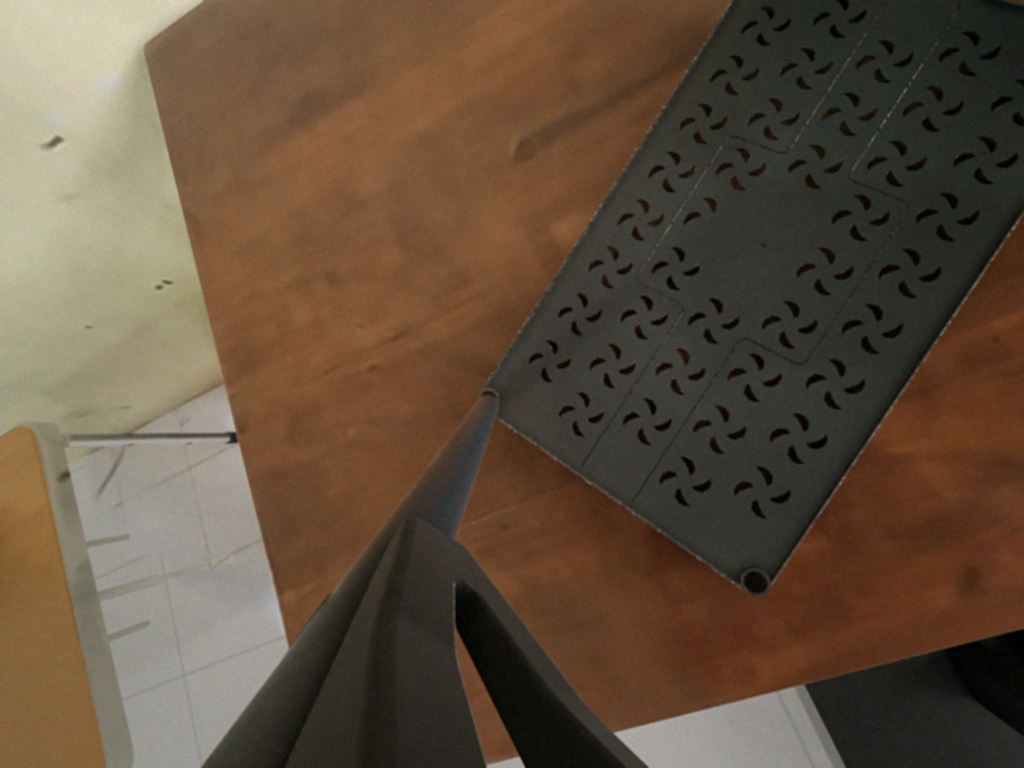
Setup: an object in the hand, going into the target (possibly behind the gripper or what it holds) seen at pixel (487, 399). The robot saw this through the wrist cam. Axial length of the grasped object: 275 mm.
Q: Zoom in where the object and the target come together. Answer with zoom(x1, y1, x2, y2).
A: zoom(430, 370, 530, 470)
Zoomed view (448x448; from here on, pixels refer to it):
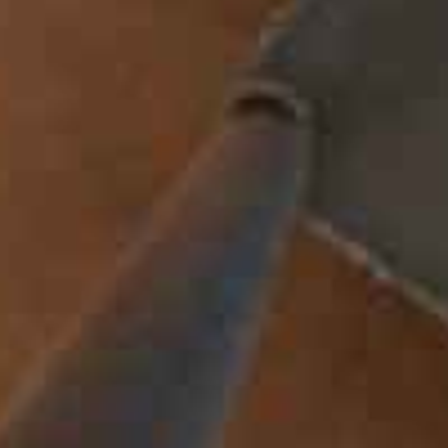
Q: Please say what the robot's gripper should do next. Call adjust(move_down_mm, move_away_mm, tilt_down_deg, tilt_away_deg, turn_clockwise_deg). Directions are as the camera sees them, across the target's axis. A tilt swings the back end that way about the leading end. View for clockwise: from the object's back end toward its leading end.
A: adjust(-2.7, 4.7, -9, 17, 0)
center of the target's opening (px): (257, 131)
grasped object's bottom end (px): (264, 150)
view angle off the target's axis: 19°
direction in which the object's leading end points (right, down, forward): [0.02, -0.09, 1.00]
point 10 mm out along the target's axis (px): (238, 125)
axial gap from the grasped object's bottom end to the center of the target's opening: 8.0 mm
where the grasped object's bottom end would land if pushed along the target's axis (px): (279, 154)
